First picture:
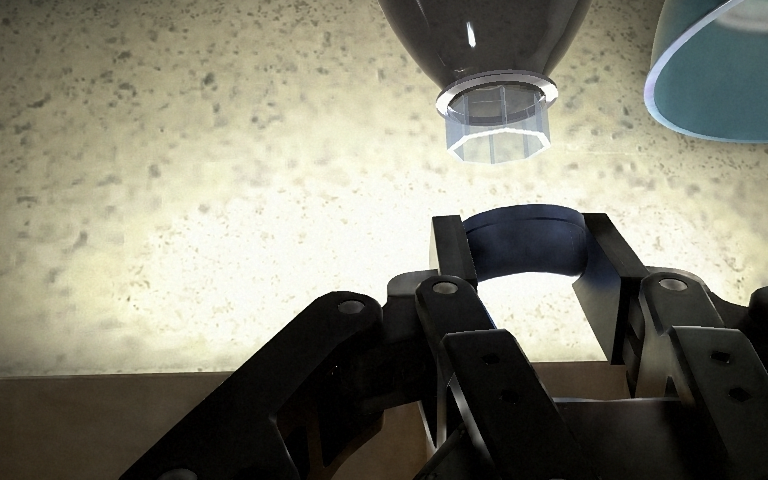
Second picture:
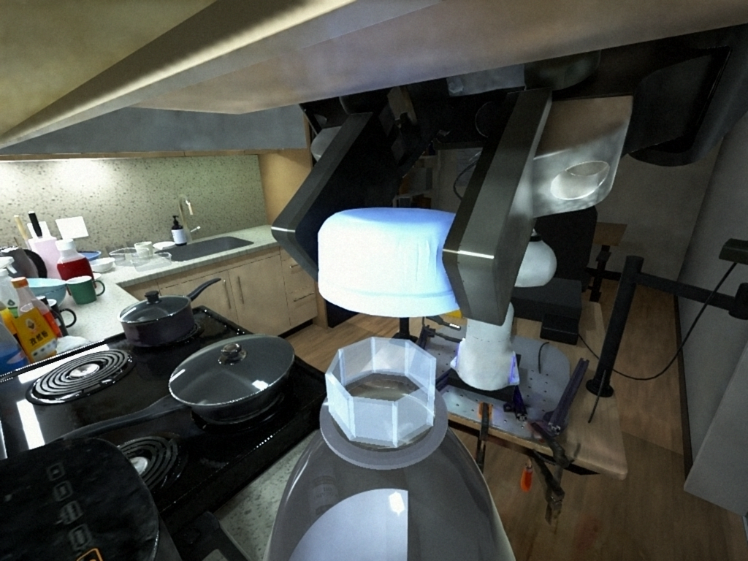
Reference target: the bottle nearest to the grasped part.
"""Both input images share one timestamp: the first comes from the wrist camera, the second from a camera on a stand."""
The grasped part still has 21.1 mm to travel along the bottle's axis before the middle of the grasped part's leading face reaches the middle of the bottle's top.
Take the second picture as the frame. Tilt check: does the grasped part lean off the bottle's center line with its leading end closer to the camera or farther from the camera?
closer

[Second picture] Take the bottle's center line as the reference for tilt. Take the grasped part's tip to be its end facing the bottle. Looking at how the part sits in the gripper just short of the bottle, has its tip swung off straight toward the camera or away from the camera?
Its tip has swung 3° toward the camera.

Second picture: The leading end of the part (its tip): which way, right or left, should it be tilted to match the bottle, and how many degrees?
Right, 3°

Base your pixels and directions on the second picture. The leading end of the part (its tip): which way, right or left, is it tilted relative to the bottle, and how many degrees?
Left, 3°

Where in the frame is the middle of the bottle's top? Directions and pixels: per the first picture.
[498, 149]

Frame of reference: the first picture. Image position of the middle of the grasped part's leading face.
[518, 225]

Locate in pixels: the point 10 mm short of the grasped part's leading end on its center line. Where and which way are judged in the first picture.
[522, 263]

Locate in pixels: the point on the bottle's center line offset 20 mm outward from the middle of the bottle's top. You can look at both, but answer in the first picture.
[503, 222]

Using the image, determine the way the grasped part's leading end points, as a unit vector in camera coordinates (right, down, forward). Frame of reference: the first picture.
[-0.03, -0.95, 0.30]

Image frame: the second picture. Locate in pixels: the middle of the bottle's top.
[382, 366]

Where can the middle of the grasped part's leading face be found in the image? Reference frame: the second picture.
[396, 286]

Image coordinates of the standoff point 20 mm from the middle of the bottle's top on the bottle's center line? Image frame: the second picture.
[380, 289]

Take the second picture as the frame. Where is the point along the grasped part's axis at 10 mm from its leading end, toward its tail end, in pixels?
[398, 239]

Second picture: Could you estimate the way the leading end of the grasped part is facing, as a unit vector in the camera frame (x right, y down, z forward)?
[-0.02, 0.95, 0.32]

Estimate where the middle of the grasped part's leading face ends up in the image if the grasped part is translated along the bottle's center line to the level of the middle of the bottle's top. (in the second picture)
[396, 369]

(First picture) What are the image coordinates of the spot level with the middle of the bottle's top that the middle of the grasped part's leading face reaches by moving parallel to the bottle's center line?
[512, 147]
